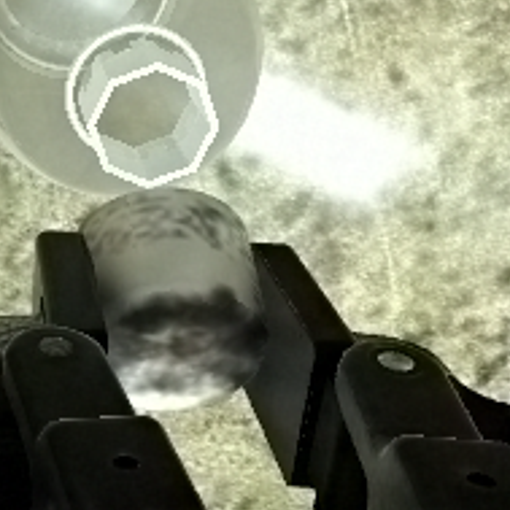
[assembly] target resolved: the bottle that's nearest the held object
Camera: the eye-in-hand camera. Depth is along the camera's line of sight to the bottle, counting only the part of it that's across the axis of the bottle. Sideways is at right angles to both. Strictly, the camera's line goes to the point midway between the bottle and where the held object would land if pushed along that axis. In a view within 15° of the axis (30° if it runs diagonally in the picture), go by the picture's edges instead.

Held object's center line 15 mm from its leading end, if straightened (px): [174, 293]
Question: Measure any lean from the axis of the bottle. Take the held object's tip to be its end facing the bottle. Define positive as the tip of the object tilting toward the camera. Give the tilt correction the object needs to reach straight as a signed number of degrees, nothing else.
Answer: -19
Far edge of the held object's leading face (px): [189, 304]
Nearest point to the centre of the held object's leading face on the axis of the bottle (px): [174, 168]
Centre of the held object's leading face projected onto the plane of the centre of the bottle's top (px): [139, 202]
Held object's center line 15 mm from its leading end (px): [168, 323]
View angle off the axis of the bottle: 19 degrees
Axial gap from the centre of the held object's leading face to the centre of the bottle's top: 22.1 mm
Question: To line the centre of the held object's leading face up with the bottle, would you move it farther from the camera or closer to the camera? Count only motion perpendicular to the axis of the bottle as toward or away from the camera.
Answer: Closer
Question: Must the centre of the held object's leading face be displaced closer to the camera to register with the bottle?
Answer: Yes
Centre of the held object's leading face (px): [158, 252]
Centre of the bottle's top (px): [153, 127]
